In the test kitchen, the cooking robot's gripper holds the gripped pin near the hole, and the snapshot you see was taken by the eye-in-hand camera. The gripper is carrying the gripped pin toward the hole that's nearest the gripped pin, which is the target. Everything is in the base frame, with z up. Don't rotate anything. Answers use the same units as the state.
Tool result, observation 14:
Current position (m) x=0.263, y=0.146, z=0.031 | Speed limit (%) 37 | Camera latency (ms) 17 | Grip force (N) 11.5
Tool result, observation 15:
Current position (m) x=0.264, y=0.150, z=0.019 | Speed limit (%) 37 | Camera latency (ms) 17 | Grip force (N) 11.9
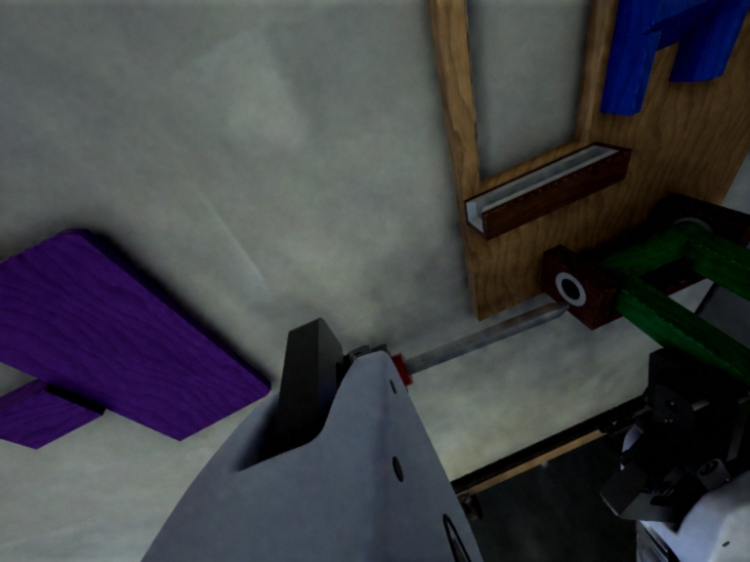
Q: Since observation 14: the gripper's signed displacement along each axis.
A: x=0.001, y=0.004, z=-0.012
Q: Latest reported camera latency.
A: 17 ms
